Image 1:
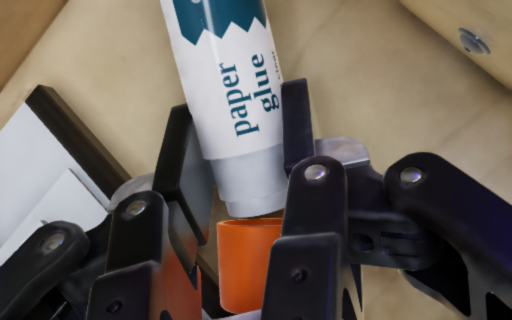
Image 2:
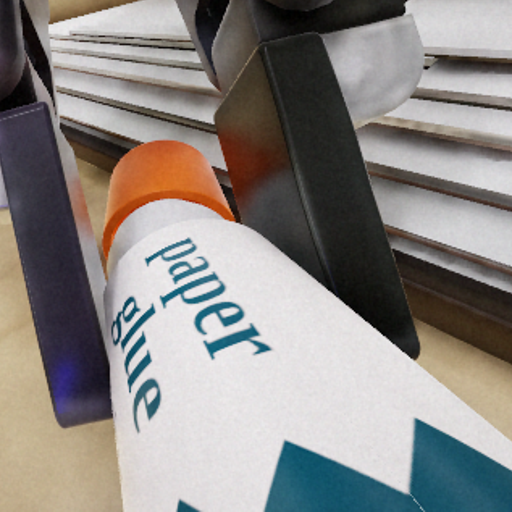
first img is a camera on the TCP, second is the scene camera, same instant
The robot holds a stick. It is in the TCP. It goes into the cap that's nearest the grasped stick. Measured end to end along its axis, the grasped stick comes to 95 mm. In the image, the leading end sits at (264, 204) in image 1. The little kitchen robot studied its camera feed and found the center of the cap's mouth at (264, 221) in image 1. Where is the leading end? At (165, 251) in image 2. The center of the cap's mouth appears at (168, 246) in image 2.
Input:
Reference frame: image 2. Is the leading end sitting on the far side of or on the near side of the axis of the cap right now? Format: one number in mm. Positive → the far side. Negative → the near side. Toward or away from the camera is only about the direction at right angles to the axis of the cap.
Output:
-3.6

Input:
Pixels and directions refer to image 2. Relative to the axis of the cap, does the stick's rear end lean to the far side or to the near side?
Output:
Near side

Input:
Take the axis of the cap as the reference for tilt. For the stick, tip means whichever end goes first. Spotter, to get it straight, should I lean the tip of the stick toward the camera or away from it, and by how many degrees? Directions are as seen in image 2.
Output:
Toward the camera, 14.2°

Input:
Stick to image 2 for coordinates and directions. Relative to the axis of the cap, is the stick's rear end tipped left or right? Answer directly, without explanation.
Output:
Right

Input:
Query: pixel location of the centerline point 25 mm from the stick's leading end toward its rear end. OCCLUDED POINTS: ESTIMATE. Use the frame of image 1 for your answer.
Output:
(242, 118)

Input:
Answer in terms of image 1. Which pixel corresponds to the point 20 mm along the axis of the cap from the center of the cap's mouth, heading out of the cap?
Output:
(263, 152)

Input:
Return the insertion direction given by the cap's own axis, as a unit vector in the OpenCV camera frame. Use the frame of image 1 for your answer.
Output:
[0.02, 1.00, -0.03]

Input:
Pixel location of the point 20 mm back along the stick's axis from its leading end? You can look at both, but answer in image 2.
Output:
(200, 316)

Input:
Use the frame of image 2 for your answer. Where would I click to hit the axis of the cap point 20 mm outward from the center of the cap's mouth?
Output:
(179, 328)

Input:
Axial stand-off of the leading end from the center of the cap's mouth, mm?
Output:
5.3 mm

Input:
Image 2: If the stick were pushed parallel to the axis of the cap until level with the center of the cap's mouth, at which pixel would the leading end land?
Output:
(163, 233)

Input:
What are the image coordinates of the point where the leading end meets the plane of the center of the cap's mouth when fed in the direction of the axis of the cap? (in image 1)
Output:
(264, 223)

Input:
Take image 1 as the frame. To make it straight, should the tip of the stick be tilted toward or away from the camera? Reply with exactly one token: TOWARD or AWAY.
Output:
TOWARD
